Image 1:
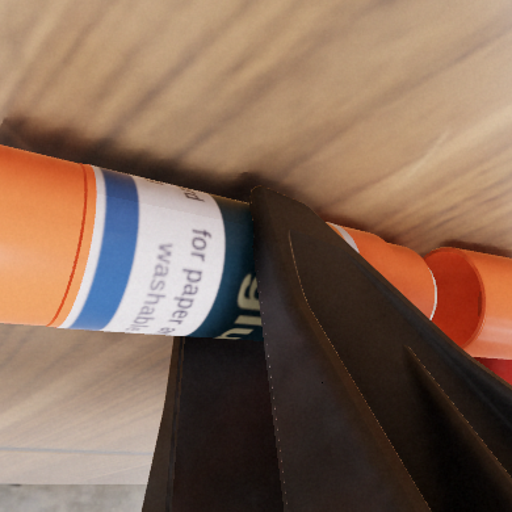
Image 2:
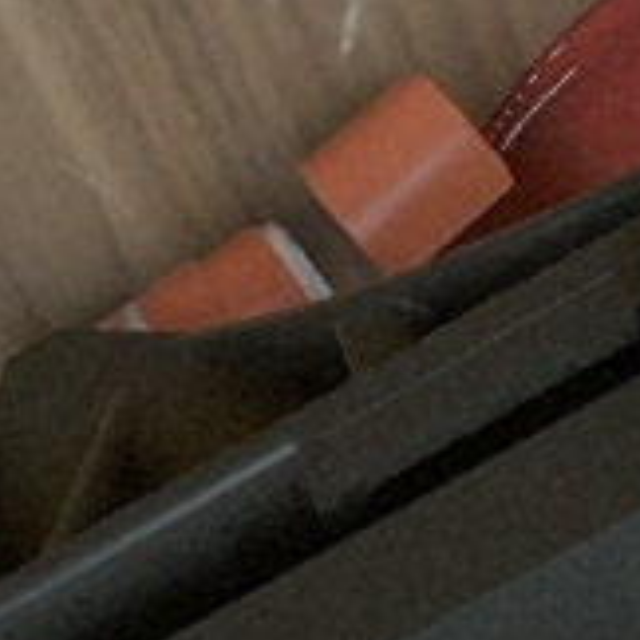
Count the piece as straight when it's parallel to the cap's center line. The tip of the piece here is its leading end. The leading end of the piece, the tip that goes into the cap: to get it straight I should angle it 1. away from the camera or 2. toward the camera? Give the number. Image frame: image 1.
2

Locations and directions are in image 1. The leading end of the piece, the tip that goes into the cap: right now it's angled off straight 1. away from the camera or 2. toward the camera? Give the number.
1

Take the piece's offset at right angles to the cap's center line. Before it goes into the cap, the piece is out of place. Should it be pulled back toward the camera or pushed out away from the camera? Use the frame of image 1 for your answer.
Pulled back

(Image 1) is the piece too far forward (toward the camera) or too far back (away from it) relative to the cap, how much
too far back, 2.7 mm
